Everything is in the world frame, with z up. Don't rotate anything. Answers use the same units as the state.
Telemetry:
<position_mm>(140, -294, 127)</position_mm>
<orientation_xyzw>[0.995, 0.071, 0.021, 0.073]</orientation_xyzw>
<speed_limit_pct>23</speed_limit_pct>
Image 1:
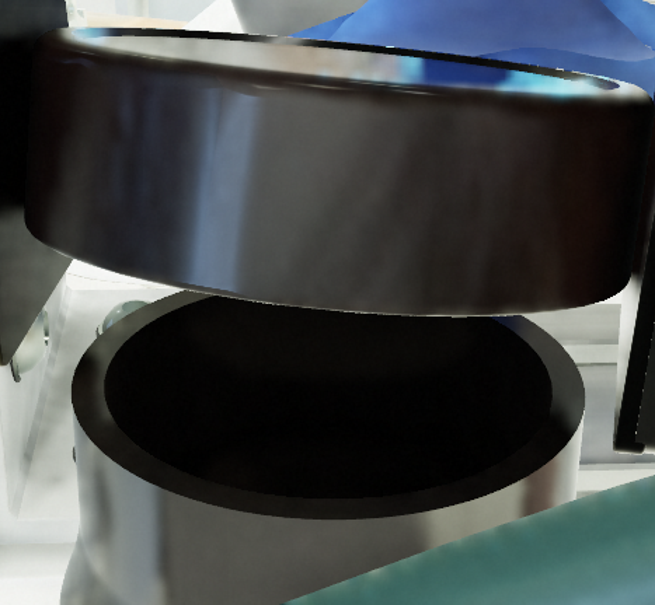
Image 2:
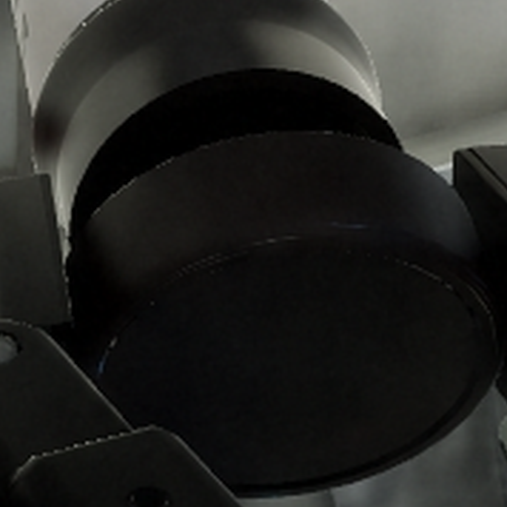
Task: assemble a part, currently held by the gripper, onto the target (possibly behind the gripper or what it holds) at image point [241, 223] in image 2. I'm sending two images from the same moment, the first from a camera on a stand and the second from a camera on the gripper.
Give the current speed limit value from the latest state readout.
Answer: 23%
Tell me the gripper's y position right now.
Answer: -294 mm
